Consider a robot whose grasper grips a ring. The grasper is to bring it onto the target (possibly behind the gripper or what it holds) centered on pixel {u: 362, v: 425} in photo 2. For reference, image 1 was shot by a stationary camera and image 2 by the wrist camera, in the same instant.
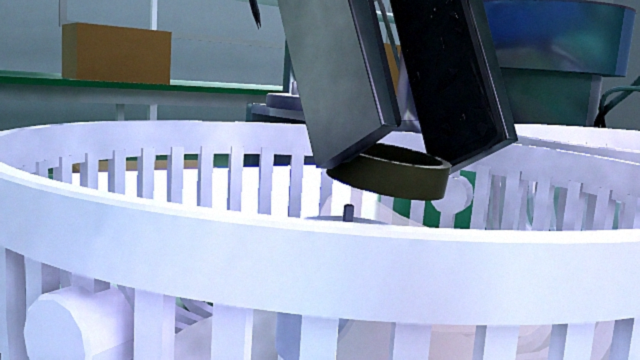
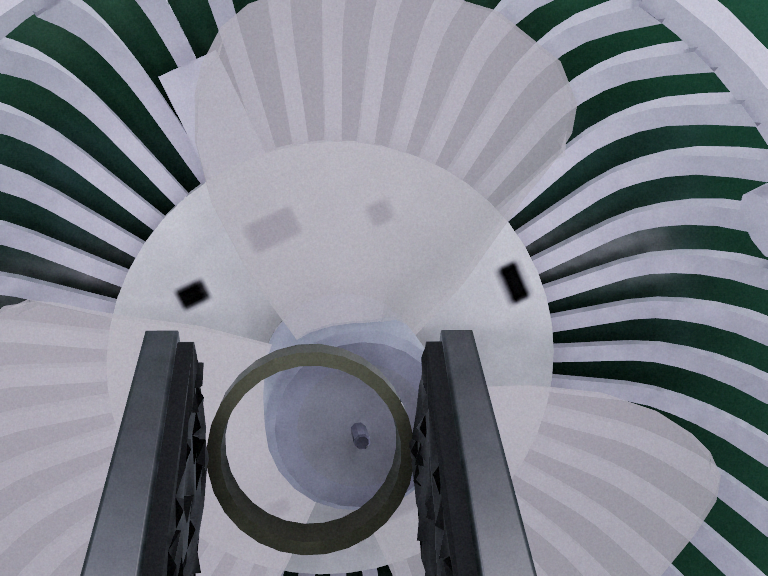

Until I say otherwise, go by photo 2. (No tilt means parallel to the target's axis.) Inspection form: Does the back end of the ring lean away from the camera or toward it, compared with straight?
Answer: The back end leans 6.9° toward the camera.
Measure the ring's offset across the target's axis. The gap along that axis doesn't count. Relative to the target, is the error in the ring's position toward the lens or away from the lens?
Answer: Toward the lens
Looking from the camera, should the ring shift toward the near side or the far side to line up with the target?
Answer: Far side
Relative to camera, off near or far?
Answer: Near
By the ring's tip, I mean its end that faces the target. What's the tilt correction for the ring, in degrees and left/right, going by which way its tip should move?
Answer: 2.1° left
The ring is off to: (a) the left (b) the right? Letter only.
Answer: a
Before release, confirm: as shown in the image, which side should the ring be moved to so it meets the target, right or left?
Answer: Right
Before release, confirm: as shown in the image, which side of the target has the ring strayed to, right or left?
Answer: Left
